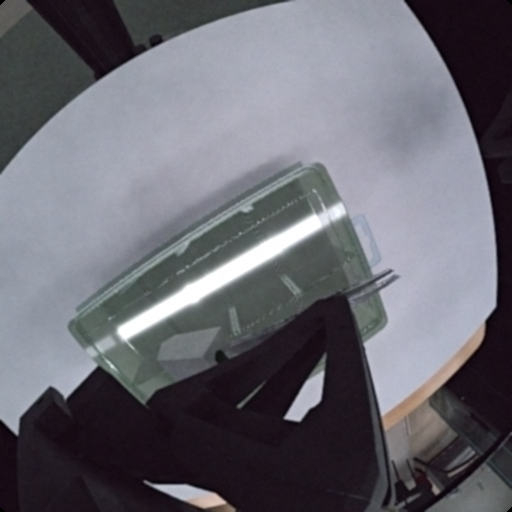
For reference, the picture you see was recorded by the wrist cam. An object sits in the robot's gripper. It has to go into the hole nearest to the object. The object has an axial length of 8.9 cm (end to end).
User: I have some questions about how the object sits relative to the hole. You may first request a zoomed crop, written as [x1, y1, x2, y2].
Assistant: [190, 300, 290, 400]
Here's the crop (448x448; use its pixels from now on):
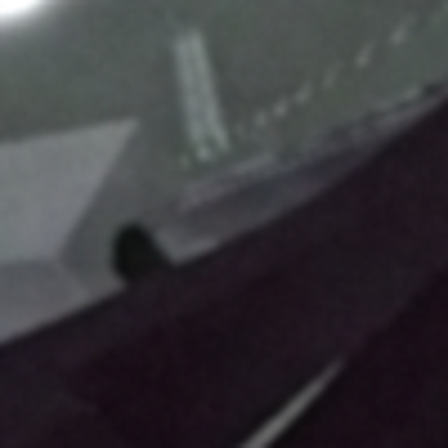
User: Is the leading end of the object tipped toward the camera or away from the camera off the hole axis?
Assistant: toward
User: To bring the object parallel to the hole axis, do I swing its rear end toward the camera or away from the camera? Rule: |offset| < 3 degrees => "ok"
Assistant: toward
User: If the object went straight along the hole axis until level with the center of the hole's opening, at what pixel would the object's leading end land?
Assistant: (135, 235)
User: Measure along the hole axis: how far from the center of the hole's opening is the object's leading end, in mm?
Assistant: 3.1 mm
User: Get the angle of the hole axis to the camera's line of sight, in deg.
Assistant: 47
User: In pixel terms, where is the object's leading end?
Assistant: (156, 233)
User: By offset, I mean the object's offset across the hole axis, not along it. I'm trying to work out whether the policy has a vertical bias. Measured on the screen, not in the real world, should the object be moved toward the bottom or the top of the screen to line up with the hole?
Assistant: Bottom
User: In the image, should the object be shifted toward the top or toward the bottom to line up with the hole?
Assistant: Toward the bottom
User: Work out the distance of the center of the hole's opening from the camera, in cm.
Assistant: 12.6 cm
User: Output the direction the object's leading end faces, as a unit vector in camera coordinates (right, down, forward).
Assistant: [-0.88, 0.45, 0.17]
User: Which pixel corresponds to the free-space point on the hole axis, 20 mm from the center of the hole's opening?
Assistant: (292, 252)
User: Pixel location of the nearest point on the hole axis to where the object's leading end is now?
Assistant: (166, 266)
